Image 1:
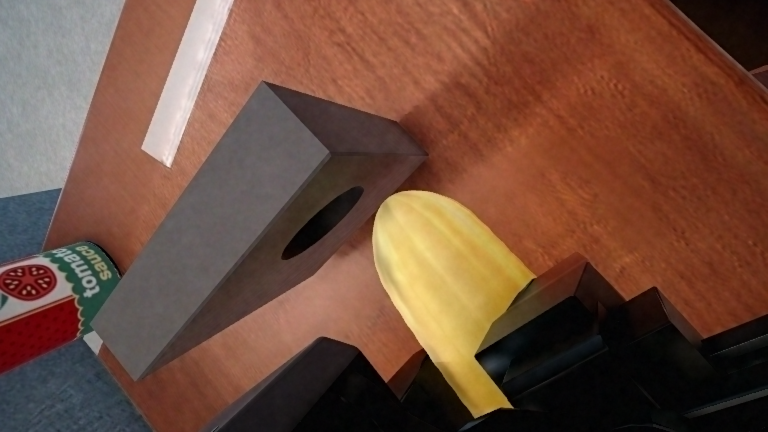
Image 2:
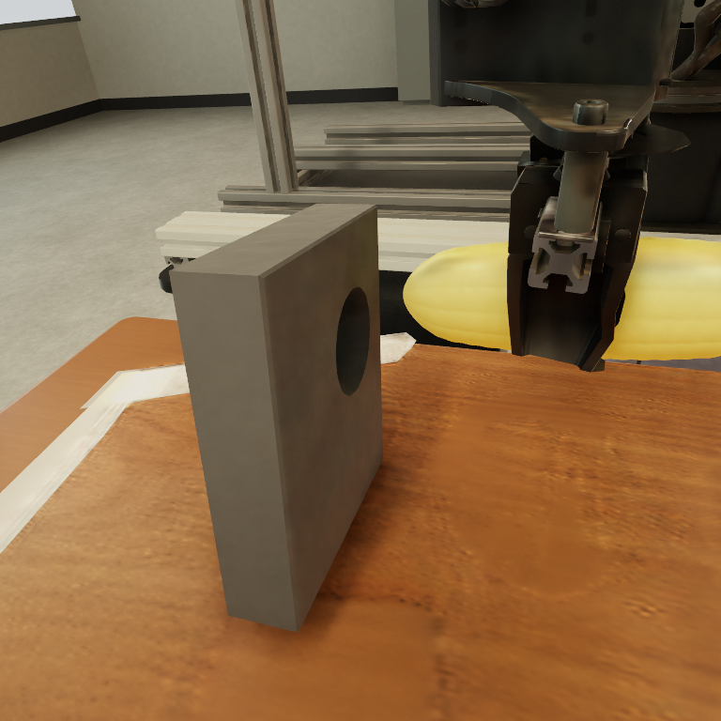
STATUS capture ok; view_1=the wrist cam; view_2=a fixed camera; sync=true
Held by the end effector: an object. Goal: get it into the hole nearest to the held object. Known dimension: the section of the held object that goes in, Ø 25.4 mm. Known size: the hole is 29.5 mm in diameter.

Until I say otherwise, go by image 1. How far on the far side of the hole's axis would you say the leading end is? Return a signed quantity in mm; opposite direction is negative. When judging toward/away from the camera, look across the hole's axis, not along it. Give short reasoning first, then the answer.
Image 1: leading end at (386, 199), hole at (324, 223)
Image 2: leading end at (404, 293), hole at (354, 341)
Let g be the gap along the axis, d the offset away from image 1's camera, and s the offset to the right in image 1
s ≈ 15.7 mm
In image 1 it looks 5.7 mm out along the axis: 0.98 g + 0.2 d - 0.02 s = 5.7
In image 2 it looks -15.1 mm across the axis (down is positive): 1.0 d - 0.02 s = -15.1
Solving: g = 9.2 mm, d = -14.8 mm
=> -14.8
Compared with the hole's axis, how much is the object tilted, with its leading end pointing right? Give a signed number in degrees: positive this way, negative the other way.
3
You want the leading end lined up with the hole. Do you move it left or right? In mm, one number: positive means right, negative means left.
-15.7
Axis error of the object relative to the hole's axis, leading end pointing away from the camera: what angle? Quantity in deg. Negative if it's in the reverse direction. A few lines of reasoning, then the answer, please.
Leading end at (386, 199)
30 mm back along its center line: (471, 299)
If it were straight, that would be at (476, 293)
The difference has a component of 1.0 px closer to the camera
At about 0.95 px/mm, that's 1.0 / 0.95 = 1.1 mm
Its back end leans asin(1.1 / 30) = 2° that way, so its leading end points farther from the camera
=> 2
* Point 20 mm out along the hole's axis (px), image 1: (373, 276)
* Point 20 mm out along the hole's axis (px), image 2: (427, 347)
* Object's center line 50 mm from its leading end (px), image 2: (587, 297)
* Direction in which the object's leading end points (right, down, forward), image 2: [-0.94, -0.06, 0.34]
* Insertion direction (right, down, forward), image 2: [-0.95, -0.09, 0.29]
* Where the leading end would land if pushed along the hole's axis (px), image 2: (374, 291)
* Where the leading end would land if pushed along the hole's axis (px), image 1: (361, 172)
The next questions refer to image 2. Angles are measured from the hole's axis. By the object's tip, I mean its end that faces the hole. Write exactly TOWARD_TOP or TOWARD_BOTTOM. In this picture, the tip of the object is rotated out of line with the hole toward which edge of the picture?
TOWARD_BOTTOM
